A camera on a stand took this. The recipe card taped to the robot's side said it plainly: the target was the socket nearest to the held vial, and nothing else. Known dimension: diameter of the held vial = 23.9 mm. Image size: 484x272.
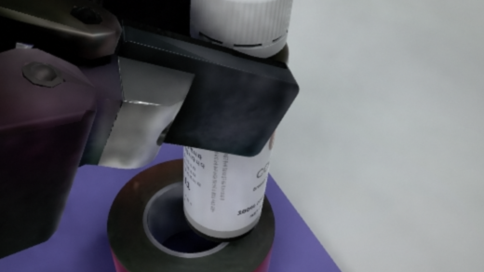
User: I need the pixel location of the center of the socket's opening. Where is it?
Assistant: (191, 215)
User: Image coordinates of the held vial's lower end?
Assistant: (221, 212)
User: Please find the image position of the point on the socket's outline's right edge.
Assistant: (234, 216)
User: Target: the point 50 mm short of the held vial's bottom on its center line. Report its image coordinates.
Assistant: (233, 85)
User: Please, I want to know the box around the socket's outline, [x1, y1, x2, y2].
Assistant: [147, 183, 233, 252]
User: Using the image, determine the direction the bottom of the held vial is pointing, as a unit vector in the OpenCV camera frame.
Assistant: [-0.06, 0.72, 0.69]
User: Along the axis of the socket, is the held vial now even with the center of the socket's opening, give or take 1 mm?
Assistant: Yes
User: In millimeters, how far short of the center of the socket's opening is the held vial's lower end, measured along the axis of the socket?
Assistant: 1 mm
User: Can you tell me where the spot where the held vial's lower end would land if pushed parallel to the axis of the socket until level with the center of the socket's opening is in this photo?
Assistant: (221, 213)
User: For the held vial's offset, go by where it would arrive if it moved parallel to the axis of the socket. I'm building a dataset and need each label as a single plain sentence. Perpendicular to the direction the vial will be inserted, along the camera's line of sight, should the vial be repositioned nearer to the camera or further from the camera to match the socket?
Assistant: It should be repositioned nearer to the camera.
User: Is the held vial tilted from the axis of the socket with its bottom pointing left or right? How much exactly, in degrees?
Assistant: Left, 1°
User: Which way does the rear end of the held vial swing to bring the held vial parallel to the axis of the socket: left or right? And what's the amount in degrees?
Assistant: Left, 1°
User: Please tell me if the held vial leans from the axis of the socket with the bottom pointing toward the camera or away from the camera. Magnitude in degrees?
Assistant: Away, 1°
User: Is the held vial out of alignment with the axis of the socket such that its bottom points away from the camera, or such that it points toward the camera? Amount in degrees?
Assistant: Away, 1°
